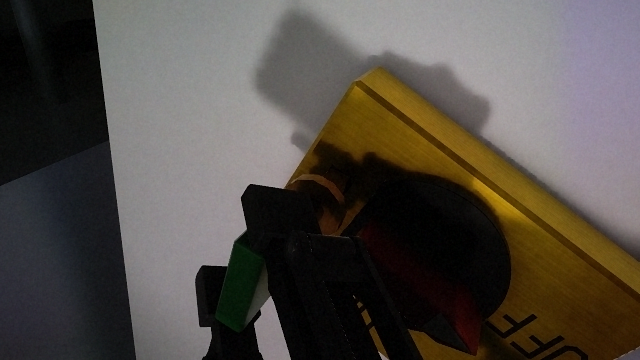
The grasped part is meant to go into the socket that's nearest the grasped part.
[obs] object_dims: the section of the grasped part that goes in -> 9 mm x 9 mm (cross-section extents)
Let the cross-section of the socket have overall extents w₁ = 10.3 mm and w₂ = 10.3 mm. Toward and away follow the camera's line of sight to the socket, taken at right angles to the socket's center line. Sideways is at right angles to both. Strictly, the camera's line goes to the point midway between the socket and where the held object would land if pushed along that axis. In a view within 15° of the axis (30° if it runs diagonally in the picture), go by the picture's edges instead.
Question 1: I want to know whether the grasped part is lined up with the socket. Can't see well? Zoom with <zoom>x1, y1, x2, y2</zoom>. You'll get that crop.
<zoom>290, 120, 390, 220</zoom>
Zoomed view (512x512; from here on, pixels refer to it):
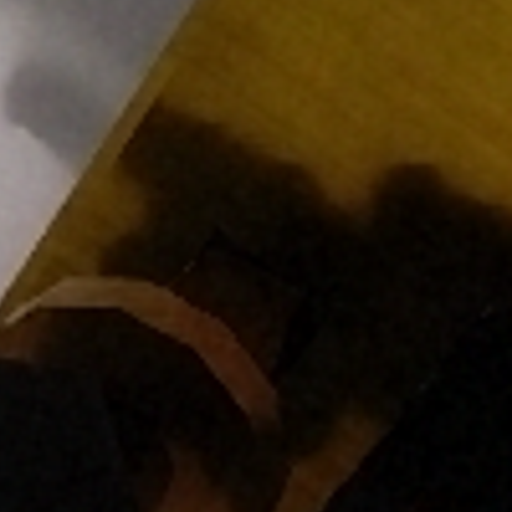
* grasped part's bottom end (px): [248, 302]
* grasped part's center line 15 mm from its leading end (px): [174, 384]
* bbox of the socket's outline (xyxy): [157, 236, 321, 400]
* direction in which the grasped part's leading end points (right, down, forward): [0.41, -0.41, 0.81]
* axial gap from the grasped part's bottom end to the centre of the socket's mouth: 2 mm
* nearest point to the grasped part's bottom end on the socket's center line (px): [229, 328]
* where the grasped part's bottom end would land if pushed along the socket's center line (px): [256, 293]
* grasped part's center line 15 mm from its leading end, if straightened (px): [174, 383]
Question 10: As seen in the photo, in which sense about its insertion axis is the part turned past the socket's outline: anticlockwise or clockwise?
anticlockwise
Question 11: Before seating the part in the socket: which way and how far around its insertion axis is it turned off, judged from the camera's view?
counterclockwise 13°
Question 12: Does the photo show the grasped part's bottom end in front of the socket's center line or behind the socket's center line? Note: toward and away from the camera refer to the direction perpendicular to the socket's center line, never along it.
in front
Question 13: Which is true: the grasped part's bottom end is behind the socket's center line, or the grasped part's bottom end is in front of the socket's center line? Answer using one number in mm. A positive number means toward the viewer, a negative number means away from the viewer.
3
